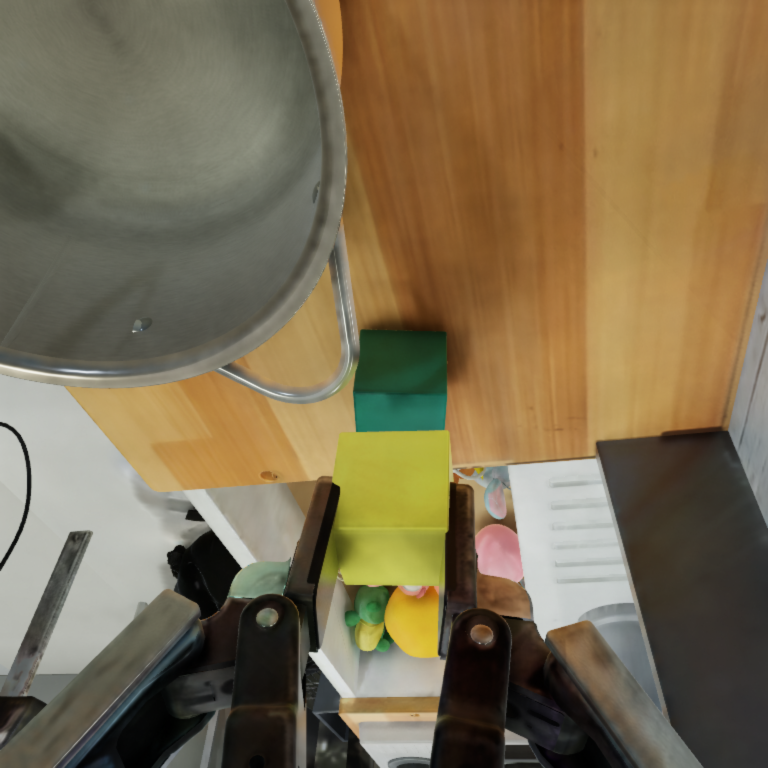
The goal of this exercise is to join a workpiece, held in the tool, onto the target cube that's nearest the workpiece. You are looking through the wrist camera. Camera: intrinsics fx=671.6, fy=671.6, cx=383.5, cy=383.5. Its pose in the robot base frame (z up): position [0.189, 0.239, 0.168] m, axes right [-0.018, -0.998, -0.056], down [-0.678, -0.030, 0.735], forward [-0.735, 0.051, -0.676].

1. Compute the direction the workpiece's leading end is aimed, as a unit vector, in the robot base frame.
[0.00, -0.02, -1.00]

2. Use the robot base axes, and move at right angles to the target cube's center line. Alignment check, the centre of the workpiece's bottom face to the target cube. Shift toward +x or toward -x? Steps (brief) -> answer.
Move to the right ≈ -0.5 mm, along [-0.03, -1.00, 0.00]
Move further from the camera ≈ 17.9 mm, along [-1.00, 0.03, 0.00]
x: -0.5 × -0.03 + 17.9 × -1.0 = -17.9 mm
Answer: -x

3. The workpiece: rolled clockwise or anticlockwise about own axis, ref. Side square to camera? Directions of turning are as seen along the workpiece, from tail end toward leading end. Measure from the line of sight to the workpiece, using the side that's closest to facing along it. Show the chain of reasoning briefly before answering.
Across its leading end, its midline runs from (347, 463) to (452, 462)
Square to the camera, that would run from (347, 458) to (452, 466)
So it's rolled about 9° anticlockwise
Answer: anticlockwise

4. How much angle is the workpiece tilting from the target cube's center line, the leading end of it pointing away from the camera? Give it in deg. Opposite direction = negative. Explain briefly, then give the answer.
Leading end at (399, 462)
20 mm back along its center line: (394, 526)
If it were straight, that would be at (396, 526)
The difference has a component of 0.1 px further from the camera
At about 2.04 px/mm, that's 0.1 / 2.04 = 0.0 mm
Its tail end leans asin(0.0 / 20) = 0° that way
Answer: 0

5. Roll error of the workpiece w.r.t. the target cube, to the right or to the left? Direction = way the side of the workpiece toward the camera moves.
left

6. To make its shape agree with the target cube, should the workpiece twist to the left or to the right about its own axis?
right

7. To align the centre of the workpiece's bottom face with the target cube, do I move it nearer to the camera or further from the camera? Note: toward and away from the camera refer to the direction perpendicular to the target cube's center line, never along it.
further

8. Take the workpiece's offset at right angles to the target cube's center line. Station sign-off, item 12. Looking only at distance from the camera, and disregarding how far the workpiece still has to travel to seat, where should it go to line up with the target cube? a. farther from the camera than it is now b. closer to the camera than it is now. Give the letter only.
a

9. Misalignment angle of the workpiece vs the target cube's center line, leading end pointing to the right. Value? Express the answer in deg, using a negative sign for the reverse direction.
1

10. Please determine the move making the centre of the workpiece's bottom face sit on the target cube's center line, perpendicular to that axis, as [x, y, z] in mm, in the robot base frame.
[-17.9, 1.1, 0.0]
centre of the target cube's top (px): (399, 423)
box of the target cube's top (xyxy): [352, 391, 448, 452]
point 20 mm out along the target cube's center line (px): (397, 474)
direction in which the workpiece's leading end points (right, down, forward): [0.08, -0.73, 0.67]

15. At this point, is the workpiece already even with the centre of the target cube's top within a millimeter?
no
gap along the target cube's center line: 28.6 mm
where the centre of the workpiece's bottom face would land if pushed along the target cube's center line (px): (403, 386)
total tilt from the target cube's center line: 1°
